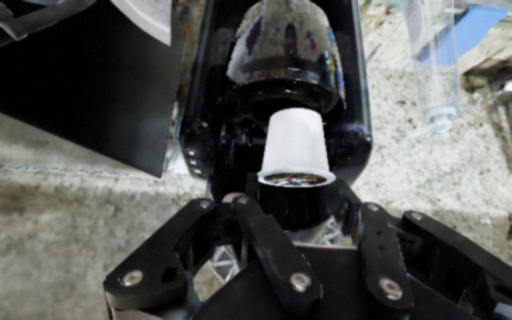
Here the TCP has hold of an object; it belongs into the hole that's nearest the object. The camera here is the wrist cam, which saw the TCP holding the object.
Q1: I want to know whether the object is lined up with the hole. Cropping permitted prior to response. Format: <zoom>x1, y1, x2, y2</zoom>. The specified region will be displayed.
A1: <zoom>230, 50, 390, 210</zoom>
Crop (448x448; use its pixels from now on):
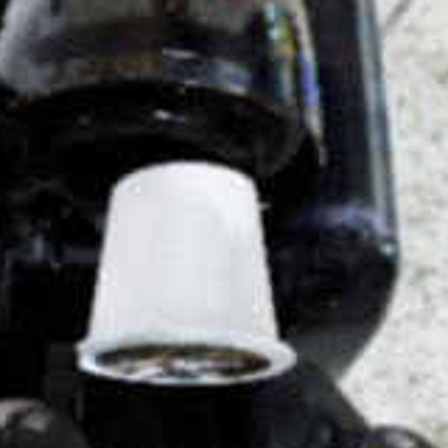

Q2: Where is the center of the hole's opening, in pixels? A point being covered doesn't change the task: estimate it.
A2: (139,175)

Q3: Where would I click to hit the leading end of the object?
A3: (182,196)

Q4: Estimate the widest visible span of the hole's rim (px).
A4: 173

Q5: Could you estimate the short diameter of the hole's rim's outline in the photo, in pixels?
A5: 75

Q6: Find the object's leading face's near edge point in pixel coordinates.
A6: (186,162)

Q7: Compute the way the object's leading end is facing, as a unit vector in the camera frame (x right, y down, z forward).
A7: [0.05, -0.96, 0.27]

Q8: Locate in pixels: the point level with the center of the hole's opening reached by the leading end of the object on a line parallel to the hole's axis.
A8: (183,161)

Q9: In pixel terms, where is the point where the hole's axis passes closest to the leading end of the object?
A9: (137,210)

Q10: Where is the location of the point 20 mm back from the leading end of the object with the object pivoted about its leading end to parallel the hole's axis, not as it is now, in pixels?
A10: (180,272)

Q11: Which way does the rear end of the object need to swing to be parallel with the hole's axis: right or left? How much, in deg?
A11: 1 degree left

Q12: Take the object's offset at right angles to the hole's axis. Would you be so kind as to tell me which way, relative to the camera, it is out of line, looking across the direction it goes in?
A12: Toward the camera

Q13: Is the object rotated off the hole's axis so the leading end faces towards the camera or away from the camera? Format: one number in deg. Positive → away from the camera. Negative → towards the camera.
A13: 2

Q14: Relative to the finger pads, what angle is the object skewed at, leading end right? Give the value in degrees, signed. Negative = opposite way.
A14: 0
